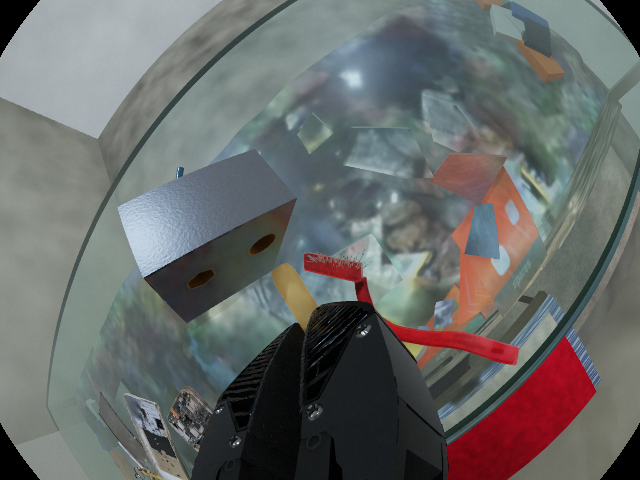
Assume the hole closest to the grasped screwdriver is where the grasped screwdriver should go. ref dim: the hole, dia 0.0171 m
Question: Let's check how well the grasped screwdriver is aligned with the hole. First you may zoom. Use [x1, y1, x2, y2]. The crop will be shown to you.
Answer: [240, 200, 370, 330]
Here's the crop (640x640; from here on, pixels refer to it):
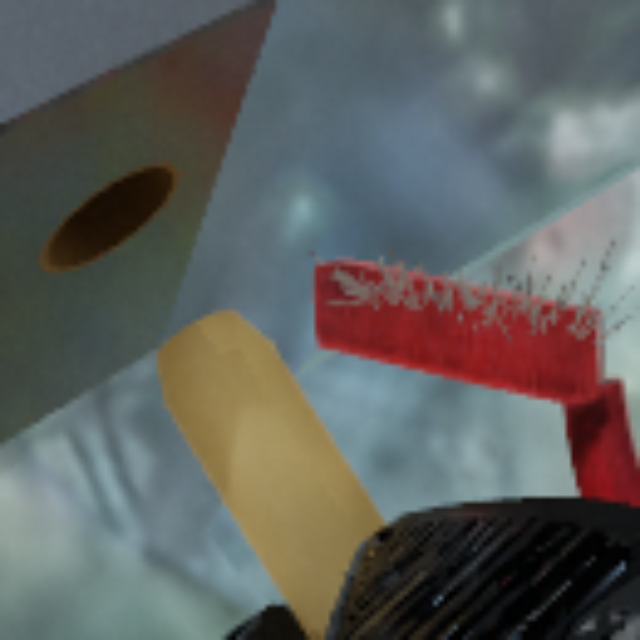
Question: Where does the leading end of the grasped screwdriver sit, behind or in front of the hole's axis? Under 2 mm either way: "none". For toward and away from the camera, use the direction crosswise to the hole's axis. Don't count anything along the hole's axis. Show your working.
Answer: Leading end at [196, 337], hole at [110, 219]
Gap along the axis ≈ 16.7 mm
Pushed straight in, it lands at [109, 219]
Its miss has a component of 0.7 px toward the viewer
Scale that way ≈ 3.11 px/mm
Offset = 0.7 / 3.11 = 0.2 mm
Answer: none
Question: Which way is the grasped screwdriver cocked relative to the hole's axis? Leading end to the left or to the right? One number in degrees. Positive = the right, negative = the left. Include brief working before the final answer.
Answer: Leading end at [196, 337]
20 mm back along its center line: [293, 495]
If it were straight, that would be at [310, 486]
The difference has a component of 18.6 px to the left
At about 9.62 px/mm, that's 18.6 / 9.62 = 1.9 mm
Its tail end leans asin(1.9 / 20) = 5° that way, so its leading end points to the right
Answer: +5
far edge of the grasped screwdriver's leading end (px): [205, 350]
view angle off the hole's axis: 70°
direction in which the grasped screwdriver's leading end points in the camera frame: [-0.54, -0.78, 0.32]
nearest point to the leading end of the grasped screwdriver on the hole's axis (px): [198, 337]
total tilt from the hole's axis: 7°
